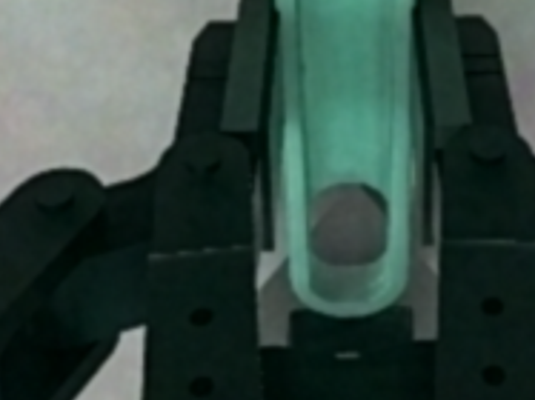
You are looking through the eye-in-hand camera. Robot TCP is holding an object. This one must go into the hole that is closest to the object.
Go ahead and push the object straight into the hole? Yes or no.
No. Shift the object 0.0051 m nearer to the camera. Then slide it straight in.
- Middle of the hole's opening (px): (350, 330)
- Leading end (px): (350, 299)
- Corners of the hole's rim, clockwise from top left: (289, 309), (413, 305), (414, 351), (285, 355)
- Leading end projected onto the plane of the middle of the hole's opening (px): (350, 306)
